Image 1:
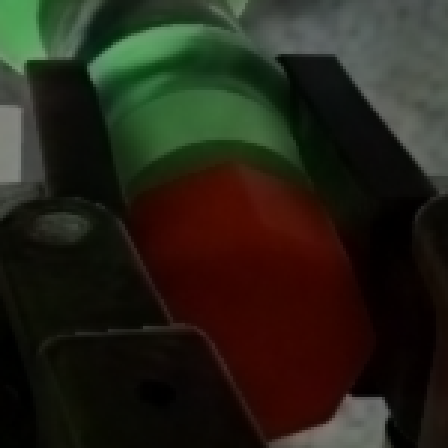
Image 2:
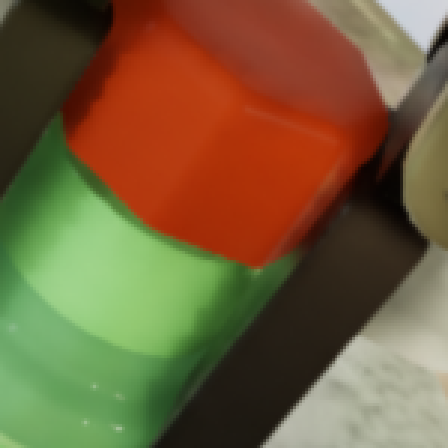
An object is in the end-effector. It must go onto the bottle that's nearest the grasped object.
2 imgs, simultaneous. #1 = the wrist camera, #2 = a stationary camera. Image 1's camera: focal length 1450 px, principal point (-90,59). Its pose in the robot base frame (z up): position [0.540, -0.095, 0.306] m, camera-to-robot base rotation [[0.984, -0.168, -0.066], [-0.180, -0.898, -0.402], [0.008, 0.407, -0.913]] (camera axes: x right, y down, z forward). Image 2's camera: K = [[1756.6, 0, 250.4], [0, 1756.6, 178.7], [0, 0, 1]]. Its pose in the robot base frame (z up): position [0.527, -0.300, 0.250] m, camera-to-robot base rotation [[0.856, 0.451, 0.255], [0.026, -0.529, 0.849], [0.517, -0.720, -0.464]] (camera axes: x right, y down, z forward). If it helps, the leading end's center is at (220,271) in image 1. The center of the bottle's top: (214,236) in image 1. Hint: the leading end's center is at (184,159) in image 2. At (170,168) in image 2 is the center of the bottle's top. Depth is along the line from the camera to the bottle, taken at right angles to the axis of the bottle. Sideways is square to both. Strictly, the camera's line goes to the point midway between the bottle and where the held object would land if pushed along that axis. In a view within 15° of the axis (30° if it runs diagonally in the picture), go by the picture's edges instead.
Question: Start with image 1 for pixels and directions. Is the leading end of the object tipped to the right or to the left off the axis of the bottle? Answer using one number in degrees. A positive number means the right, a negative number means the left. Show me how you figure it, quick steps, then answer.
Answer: Leading end at (220,271)
10 mm back along its center line: (242,329)
If it were straight, that would be at (242,329)
The difference has a component of 0.3 px to the right
At about 10.82 px/mm, that's 0.3 / 10.82 = 0.0 mm
Its rear end leans asin(0.0 / 10) = 0° that way
Answer: 0

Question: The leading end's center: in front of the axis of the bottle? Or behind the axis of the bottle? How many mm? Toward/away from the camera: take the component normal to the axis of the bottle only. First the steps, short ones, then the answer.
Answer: Image 1: leading end at (220,271), bottle at (214,236)
Image 2: leading end at (184,159), bottle at (170,168)
Let g be the gap along the axis, d the offset away from image 1's camera, and s the offset to the right in image 1
s ≈ -0.6 mm
In image 1 it looks 3.5 mm out along the axis: 0.55 g + 0.84 d = 3.5
In image 2 it looks 1.3 mm out along the axis: 0.88 g - 0.43 d + 0.21 s = 1.3
Solving: g = 2.8 mm, d = 2.4 mm
Answer: 2.4 mm behind
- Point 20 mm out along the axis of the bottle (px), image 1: (259,353)
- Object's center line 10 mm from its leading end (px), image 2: (247,66)
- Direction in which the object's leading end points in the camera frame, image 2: [-0.52, 0.72, 0.46]
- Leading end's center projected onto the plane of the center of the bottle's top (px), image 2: (167,183)
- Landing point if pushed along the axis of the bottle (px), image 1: (215,257)
